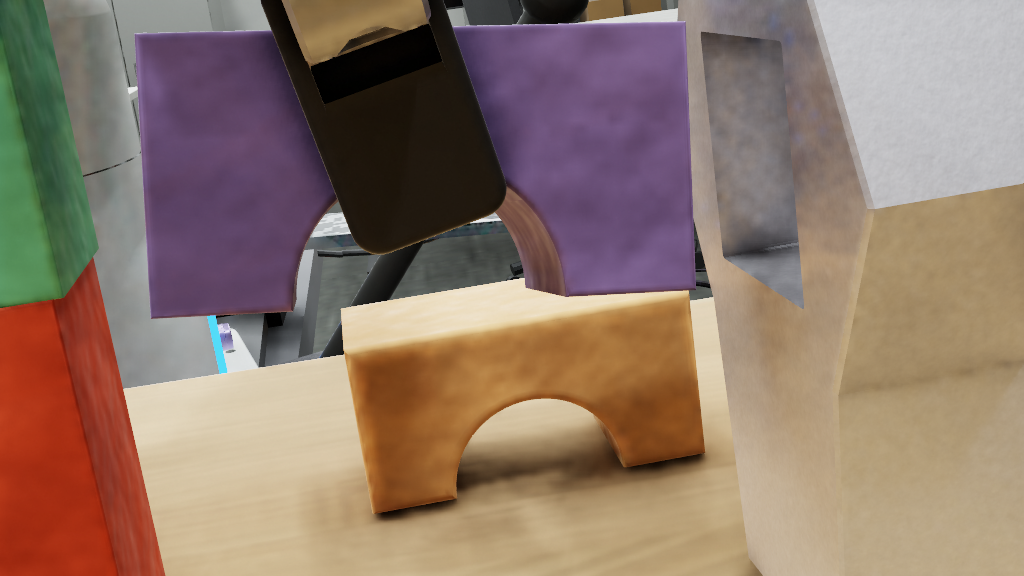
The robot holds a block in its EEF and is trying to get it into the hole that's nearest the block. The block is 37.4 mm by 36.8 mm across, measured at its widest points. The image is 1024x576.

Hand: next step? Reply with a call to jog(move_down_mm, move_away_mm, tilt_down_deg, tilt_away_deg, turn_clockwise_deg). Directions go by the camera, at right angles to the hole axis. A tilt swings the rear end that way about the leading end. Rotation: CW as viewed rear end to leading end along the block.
jog(2.0, -0.5, 7, 1, 11)

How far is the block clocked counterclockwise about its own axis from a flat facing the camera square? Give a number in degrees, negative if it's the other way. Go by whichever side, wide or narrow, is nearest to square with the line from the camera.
2.8

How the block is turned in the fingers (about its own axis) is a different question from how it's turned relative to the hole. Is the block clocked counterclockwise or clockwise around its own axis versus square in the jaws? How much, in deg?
Counterclockwise, 13.7°

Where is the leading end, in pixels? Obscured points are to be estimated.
[658, 163]

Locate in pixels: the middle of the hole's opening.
[748, 161]

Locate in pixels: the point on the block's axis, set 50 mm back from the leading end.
[328, 176]

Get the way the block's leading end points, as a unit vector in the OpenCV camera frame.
[0.99, -0.05, 0.15]

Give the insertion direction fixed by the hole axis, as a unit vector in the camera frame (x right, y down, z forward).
[0.98, -0.17, 0.12]

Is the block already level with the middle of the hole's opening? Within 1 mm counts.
No

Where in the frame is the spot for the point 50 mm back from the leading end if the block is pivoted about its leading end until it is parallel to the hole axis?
[332, 217]

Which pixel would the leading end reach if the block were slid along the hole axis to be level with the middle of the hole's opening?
[745, 149]

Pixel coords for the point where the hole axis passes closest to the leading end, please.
[660, 176]
